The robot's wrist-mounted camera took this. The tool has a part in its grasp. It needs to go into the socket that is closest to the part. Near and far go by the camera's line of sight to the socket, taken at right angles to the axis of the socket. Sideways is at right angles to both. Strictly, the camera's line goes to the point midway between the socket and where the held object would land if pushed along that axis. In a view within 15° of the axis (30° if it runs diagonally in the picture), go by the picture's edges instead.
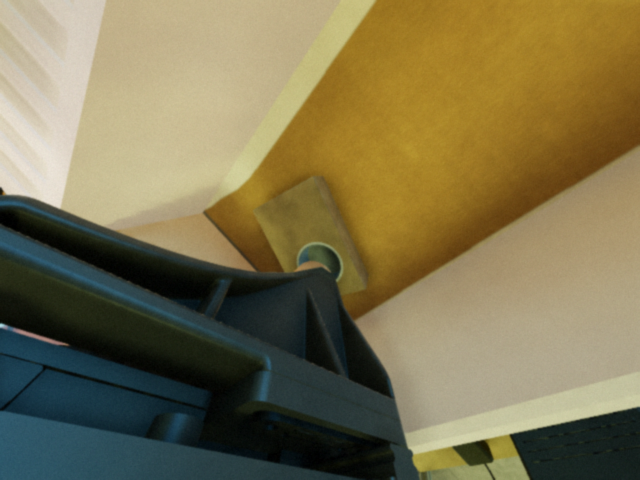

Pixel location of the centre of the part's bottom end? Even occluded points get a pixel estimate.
[314, 280]
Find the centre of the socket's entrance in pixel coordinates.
[319, 265]
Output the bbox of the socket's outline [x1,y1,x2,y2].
[298, 244, 340, 285]
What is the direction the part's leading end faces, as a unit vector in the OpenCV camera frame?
[0.31, -0.27, 0.91]
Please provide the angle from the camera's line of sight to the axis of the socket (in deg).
30 degrees
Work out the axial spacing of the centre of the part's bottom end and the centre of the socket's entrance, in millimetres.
1.4 mm
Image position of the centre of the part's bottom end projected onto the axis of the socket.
[318, 266]
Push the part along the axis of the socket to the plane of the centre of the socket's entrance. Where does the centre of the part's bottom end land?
[315, 279]
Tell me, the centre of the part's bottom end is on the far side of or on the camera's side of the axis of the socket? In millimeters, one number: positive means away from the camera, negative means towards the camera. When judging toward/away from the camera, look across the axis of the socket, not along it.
11.0
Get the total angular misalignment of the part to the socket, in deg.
1 degree
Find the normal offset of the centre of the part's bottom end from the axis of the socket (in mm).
11.5 mm
